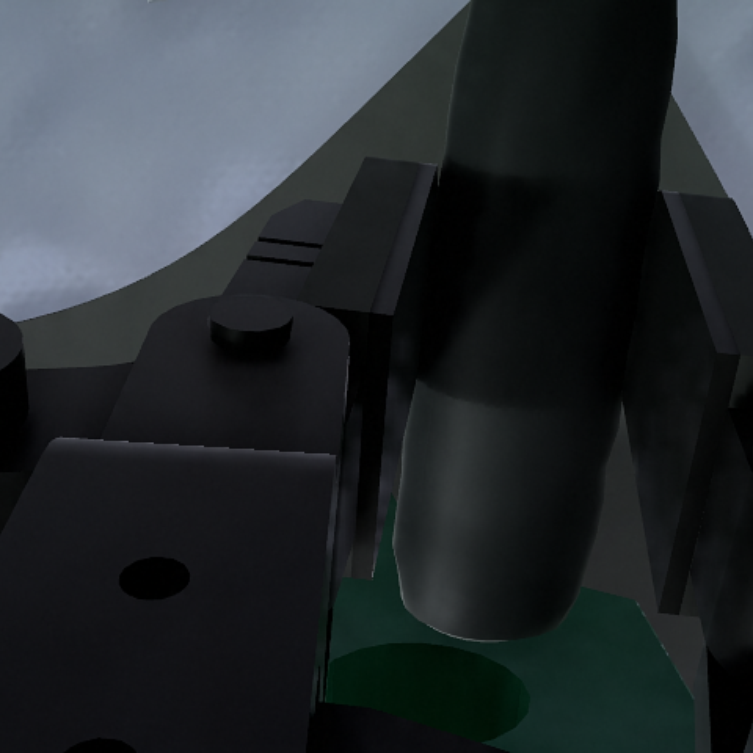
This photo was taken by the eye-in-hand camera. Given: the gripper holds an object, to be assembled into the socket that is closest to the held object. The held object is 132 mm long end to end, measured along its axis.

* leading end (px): (478, 623)
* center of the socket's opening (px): (421, 692)
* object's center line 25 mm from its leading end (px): (511, 432)
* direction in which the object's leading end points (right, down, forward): [-0.13, 0.89, 0.43]
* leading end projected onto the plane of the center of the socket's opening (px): (470, 701)
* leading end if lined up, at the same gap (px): (428, 613)
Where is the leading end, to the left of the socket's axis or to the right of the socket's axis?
right
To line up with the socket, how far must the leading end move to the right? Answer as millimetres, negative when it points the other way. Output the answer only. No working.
-5.8
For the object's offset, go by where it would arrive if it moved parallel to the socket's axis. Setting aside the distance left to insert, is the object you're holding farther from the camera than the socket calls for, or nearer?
Nearer
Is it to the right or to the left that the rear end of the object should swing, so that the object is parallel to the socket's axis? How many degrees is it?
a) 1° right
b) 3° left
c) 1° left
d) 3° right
b
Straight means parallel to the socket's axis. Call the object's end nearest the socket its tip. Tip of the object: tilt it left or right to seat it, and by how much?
Right by 3°
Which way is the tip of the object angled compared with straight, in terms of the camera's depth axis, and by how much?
Away from the camera, 5°
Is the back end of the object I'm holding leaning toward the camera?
Yes.
